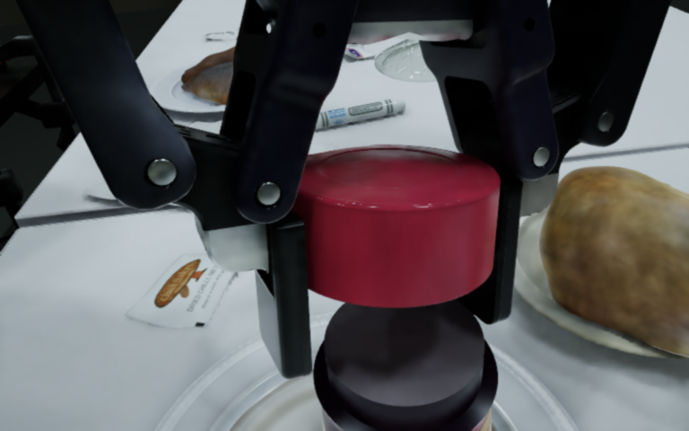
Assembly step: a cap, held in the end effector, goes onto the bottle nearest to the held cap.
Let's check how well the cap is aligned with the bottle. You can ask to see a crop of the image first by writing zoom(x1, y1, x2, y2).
zoom(210, 91, 550, 431)
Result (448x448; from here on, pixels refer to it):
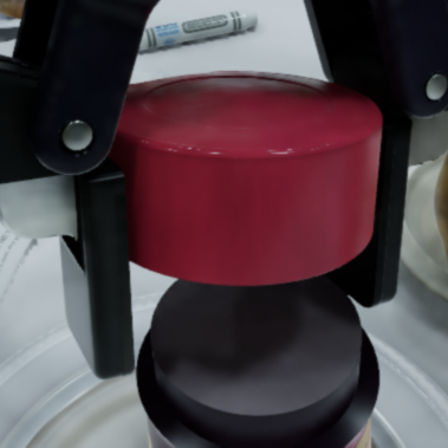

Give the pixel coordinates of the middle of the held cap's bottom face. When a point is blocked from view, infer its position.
(233, 216)

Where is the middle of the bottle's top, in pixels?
(254, 324)

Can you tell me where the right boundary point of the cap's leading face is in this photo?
(370, 219)

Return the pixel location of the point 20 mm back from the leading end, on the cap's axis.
(235, 111)

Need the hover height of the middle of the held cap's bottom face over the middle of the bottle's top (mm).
26 mm

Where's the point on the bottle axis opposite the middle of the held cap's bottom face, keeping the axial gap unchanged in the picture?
(251, 226)

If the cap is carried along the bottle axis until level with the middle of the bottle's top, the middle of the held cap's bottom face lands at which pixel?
(238, 313)

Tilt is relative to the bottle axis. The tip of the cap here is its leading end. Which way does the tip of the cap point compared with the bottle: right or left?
Left

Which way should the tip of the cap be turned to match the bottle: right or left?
Right

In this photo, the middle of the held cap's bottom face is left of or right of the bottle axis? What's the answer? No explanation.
Left

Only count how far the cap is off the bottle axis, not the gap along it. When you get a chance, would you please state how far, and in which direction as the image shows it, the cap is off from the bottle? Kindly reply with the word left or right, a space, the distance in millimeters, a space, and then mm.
left 3 mm

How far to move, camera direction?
3 mm toward the camera.

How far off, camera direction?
3 mm too far from the camera.

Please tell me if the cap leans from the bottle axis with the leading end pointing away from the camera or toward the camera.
Toward

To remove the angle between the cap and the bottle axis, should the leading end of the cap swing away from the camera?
Yes
